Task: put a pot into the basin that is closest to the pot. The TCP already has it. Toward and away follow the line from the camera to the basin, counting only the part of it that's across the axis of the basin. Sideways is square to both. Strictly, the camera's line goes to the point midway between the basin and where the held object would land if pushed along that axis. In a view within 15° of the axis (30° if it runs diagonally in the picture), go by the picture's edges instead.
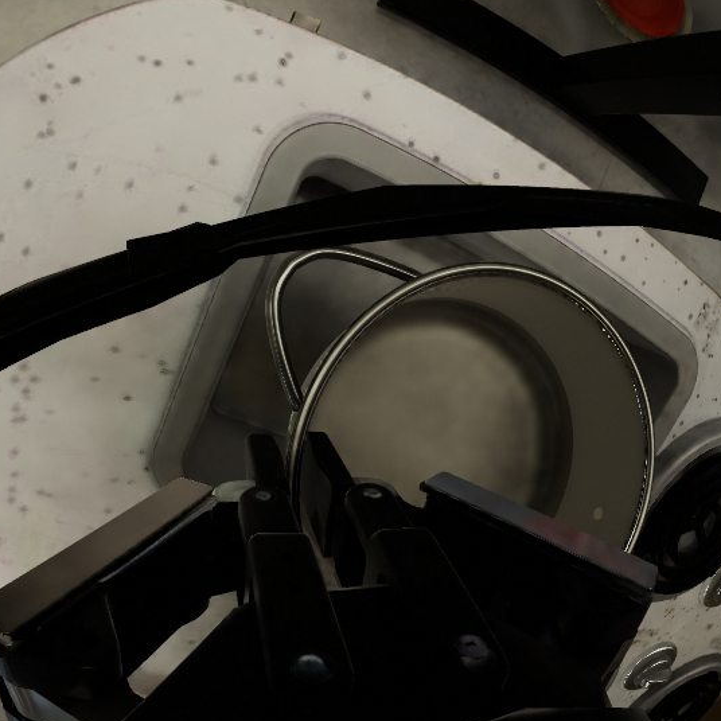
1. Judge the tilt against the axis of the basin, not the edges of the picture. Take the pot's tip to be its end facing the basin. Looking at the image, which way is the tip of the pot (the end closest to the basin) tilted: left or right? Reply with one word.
left
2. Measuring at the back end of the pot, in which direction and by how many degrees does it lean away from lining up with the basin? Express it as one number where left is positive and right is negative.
-12°
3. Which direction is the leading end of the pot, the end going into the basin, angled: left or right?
left
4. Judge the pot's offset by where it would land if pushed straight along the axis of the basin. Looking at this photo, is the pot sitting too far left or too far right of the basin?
It's sitting too far left.
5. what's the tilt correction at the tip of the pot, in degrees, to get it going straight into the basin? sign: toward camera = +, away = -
+15°
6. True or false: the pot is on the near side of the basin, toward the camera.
True
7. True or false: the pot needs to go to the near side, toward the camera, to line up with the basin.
False
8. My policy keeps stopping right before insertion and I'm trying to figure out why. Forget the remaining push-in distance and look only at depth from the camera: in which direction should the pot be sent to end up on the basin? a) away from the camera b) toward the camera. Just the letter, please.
a
